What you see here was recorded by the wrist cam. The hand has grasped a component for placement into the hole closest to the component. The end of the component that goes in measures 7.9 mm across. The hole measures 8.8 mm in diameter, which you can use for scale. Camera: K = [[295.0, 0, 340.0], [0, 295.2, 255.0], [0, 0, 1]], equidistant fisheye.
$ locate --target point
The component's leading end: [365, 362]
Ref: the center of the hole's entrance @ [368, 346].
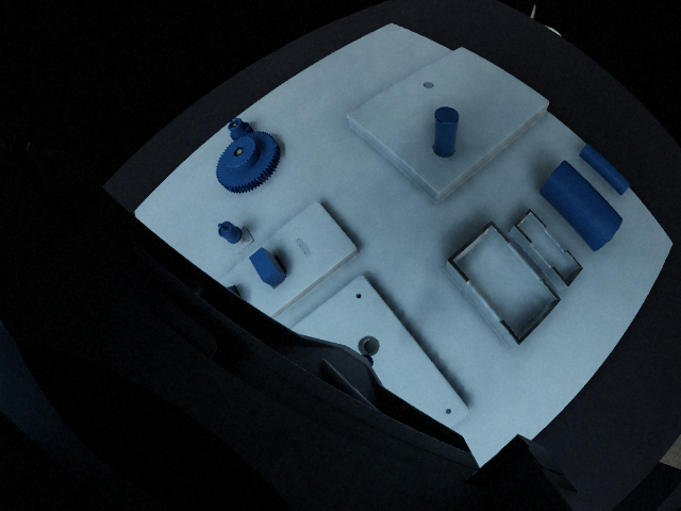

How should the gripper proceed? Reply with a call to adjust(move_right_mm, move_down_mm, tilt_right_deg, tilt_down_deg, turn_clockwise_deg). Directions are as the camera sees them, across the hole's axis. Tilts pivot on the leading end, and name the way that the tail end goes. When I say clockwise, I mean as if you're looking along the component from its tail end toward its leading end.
adjust(-3.5, -8.3, 15, -2, 0)
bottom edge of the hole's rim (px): [368, 353]
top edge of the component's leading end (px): [365, 354]
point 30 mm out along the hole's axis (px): [360, 345]
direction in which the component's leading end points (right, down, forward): [0.48, 0.24, 0.84]
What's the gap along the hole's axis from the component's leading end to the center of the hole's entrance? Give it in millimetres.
Hard to tell when looking along the axis: roughly 25 to 44 mm. A look from the side would help.
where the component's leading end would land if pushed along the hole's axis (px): [374, 359]
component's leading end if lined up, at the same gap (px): [358, 345]
